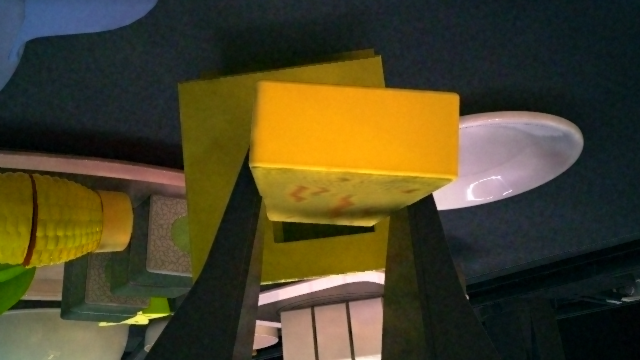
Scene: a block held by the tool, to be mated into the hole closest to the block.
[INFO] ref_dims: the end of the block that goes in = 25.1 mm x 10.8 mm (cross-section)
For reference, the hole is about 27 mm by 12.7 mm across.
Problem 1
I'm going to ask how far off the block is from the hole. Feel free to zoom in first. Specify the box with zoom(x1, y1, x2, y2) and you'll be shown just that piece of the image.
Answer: zoom(170, 40, 470, 340)
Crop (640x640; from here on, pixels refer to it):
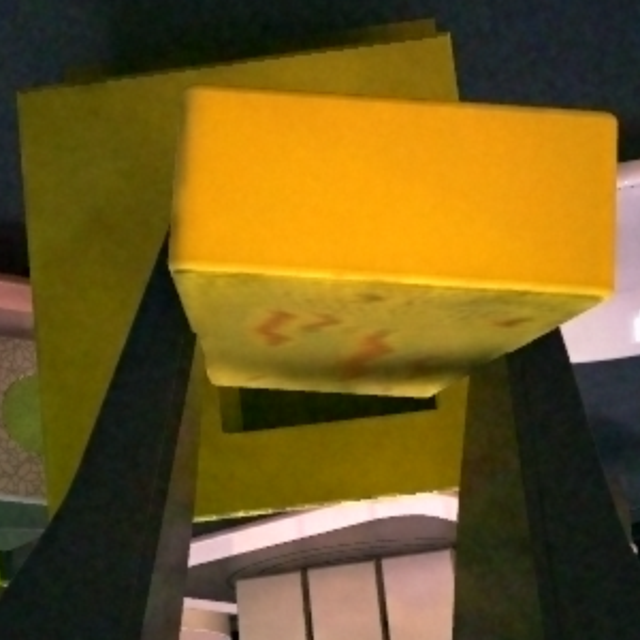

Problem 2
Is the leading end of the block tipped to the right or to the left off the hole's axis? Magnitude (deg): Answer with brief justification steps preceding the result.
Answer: Leading end at (323, 344)
50 mm back along its center line: (359, 268)
If it were straight, that would be at (275, 260)
The difference has a component of 83.7 px to the right
At about 13.13 px/mm, that's 83.7 / 13.13 = 6.4 mm
Its back end leans asin(6.4 / 50) = 7° that way, so its leading end points to the left
Answer: Left, 7°

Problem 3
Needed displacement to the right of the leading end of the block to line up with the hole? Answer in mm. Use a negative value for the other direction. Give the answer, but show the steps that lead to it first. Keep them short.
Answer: Leading end at (323, 344), hole at (325, 370)
Gap along the axis ≈ 11.7 mm
Pushed straight in, it lands at (329, 356)
Its miss has a component of 4.4 px to the right
Scale that way ≈ 8.1 px/mm
Offset = 4.4 / 8.1 = 0.5 mm
Answer: -0.5

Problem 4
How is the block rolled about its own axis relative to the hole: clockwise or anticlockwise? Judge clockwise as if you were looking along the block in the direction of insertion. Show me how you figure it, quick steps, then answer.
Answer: Across its leading end, its midline runs from (213, 338) to (432, 351)
Matched to the hole, that would run from (213, 356) to (431, 333)
So it's rolled about 10° clockwise
Answer: Clockwise

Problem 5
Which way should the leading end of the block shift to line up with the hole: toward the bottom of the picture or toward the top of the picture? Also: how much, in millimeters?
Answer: Down, 1.7 mm

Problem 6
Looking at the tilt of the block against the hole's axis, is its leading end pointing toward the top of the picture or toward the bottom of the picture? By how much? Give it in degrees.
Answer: Up, 1°

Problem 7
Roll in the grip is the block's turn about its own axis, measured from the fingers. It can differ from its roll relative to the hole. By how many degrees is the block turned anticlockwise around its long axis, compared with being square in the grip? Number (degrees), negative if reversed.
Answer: 1

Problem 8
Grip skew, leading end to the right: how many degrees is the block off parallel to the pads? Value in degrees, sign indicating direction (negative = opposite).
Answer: 0

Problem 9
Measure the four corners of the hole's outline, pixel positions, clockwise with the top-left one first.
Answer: (212, 333), (427, 306), (441, 408), (222, 434)

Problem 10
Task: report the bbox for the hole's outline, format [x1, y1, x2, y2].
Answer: [212, 306, 441, 434]

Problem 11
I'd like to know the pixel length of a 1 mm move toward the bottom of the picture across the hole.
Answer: 8.1

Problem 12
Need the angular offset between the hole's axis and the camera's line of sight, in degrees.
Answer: 7°

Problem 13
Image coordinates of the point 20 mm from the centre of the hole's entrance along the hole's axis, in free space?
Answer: (312, 350)

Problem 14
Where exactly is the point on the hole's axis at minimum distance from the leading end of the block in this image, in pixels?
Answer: (318, 359)
